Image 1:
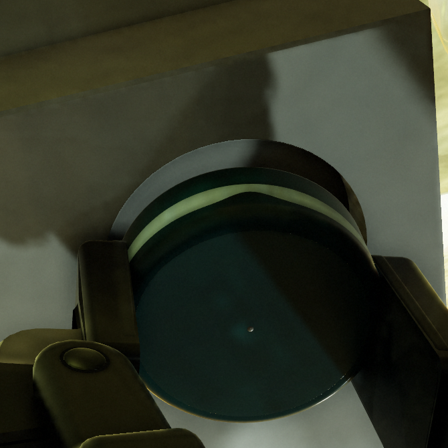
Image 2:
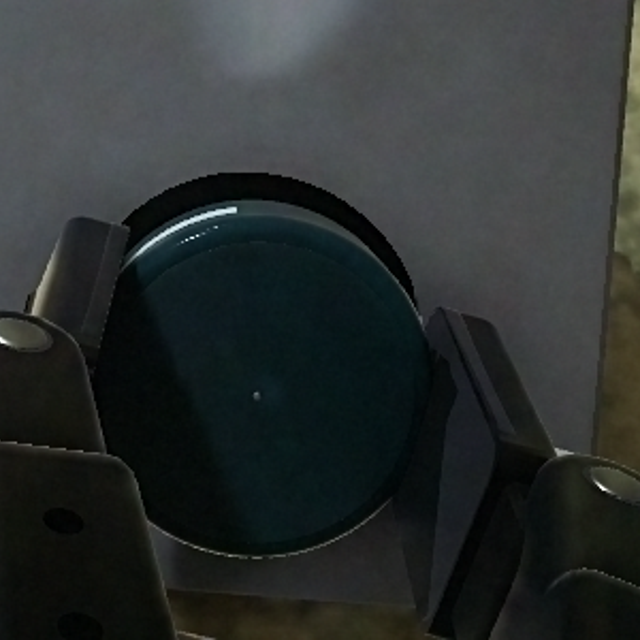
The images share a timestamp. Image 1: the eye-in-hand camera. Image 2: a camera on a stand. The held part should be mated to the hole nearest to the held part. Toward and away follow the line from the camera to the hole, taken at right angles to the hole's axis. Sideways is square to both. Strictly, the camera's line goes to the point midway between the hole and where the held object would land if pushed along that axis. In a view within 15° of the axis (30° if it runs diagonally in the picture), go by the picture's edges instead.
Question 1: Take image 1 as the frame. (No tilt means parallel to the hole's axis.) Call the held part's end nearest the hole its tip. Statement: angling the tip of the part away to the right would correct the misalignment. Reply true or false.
false
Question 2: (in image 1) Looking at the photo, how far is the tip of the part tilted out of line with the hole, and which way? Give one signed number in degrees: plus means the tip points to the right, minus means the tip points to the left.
7°
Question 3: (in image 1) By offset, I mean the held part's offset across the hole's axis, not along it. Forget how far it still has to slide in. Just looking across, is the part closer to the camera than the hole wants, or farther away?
closer
